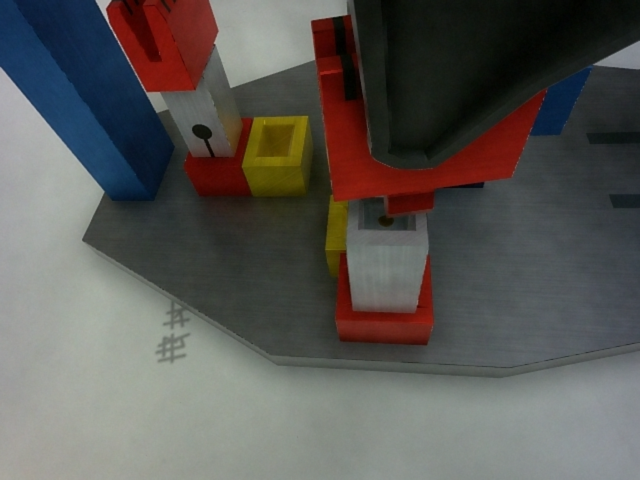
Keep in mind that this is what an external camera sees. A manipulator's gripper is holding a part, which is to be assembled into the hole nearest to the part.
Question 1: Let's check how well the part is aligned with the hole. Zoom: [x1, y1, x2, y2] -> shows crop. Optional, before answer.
[320, 100, 500, 280]
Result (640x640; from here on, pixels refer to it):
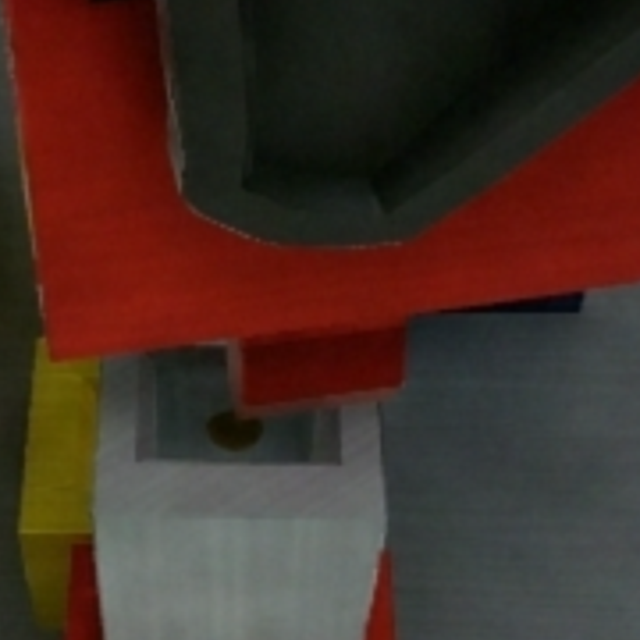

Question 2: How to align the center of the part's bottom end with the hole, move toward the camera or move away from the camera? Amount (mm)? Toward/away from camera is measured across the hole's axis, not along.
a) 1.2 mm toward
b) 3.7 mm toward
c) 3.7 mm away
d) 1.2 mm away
a

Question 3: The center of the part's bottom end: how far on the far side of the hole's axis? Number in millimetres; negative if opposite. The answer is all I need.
1.2

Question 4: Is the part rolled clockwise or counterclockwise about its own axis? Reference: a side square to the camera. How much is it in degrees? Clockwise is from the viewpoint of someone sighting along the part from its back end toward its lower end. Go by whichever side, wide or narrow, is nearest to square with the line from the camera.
counterclockwise, 17°

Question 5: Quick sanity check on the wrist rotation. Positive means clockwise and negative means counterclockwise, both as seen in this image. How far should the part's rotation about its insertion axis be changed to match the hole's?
11°

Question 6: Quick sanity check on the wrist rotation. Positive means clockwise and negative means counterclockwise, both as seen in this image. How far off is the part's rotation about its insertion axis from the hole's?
-11°

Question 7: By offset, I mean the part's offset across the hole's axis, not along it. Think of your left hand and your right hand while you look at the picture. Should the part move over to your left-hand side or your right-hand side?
It should move over to the left-hand side.
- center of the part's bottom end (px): (309, 390)
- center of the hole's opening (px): (237, 403)
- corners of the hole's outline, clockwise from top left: (147, 350), (329, 351), (333, 459), (142, 457)
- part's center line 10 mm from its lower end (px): (318, 305)
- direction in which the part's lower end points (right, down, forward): [0.10, 0.56, 0.82]

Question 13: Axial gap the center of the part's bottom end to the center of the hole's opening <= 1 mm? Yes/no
yes
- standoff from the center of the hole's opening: 0.6 mm
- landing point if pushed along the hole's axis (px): (308, 395)
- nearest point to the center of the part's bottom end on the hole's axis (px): (237, 398)
